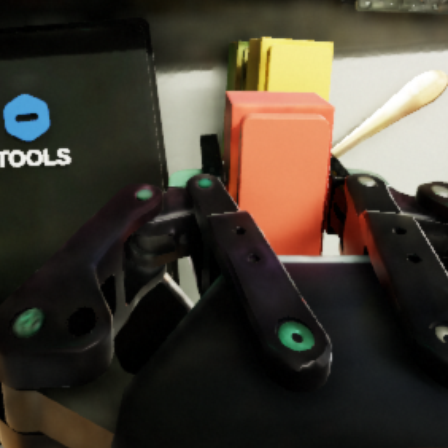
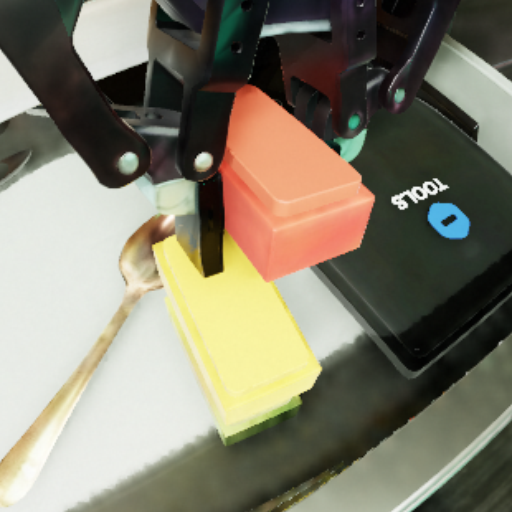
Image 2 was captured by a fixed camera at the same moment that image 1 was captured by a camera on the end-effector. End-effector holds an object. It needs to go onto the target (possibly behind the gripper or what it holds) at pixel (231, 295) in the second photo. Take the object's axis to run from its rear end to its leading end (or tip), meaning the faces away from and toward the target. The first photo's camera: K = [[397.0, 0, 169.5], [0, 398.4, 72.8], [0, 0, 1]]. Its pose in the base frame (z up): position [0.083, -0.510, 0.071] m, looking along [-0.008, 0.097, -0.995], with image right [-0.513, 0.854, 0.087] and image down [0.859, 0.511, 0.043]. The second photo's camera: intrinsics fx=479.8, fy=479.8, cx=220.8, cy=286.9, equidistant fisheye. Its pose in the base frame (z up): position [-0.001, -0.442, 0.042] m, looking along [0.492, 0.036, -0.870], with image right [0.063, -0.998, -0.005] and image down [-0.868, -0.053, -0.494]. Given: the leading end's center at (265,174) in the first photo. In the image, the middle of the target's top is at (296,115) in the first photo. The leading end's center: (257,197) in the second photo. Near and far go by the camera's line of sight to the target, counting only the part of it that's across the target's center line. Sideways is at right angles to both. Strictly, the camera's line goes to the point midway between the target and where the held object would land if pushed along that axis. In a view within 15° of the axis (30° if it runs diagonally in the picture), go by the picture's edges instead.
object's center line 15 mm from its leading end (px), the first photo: (274,194)
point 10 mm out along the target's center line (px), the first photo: (307,119)
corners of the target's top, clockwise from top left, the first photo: (270,42), (334,47), (322,186), (259,184)
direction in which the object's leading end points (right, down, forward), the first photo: [0.04, -0.19, 0.98]
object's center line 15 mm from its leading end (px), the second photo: (261,157)
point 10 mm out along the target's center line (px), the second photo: (232,279)
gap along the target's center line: 17 mm
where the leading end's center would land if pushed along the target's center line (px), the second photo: (254,229)
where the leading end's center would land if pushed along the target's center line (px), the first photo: (252,162)

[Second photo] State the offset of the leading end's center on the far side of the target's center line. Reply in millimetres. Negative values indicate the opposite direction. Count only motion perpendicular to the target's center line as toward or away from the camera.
26

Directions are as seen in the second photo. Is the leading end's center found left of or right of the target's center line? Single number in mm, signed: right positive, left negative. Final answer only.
6

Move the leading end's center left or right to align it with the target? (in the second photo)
left

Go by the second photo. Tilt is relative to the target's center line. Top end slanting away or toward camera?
away

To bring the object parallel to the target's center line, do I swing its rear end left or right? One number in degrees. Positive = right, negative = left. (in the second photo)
-1

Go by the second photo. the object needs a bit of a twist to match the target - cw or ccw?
cw

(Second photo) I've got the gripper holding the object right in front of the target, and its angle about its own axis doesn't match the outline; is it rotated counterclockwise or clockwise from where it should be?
It's rotated 4° counterclockwise from where it should be.

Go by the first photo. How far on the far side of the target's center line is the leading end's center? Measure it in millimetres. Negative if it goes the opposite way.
-6

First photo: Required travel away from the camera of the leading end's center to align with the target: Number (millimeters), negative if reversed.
6
